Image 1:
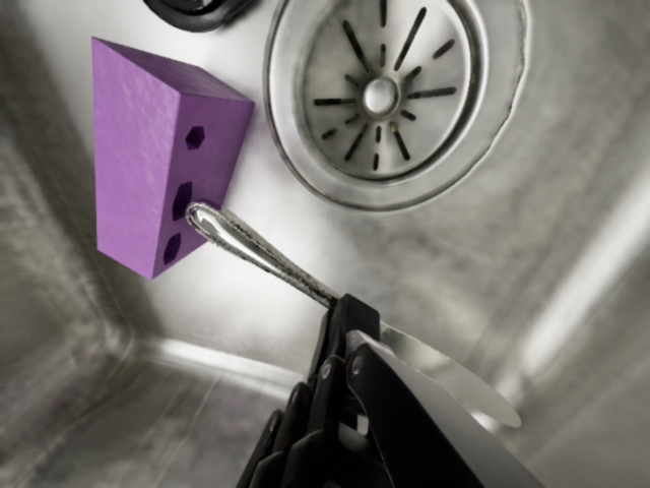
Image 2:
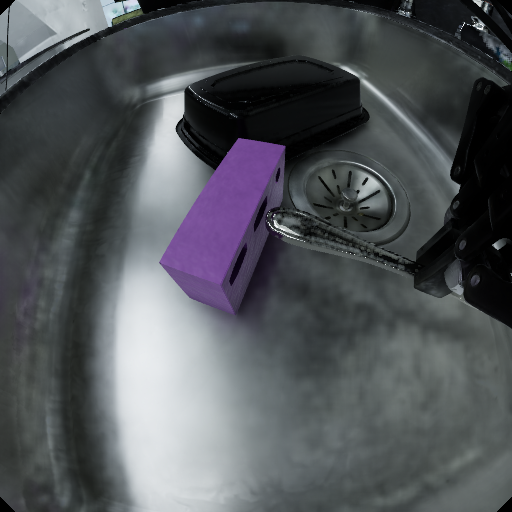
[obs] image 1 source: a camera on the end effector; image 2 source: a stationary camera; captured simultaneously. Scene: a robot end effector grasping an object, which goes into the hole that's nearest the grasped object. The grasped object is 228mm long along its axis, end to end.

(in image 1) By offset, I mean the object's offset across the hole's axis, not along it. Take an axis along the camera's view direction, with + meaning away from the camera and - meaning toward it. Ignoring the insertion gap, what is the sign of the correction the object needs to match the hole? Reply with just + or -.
-
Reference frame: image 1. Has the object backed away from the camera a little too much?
Yes
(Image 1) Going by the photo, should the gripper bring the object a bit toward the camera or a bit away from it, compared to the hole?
A bit toward the camera, 1.0 mm.
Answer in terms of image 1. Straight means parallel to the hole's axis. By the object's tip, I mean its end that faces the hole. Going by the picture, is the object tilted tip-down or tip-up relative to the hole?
tip-up
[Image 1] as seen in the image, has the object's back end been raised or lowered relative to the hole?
it's been lowered.
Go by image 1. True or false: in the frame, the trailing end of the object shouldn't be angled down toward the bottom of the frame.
True
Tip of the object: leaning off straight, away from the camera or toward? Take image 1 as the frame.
Toward
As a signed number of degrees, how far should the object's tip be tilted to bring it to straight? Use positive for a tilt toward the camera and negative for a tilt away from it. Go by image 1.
-3°
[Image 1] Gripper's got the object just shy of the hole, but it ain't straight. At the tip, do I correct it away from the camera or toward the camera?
Away
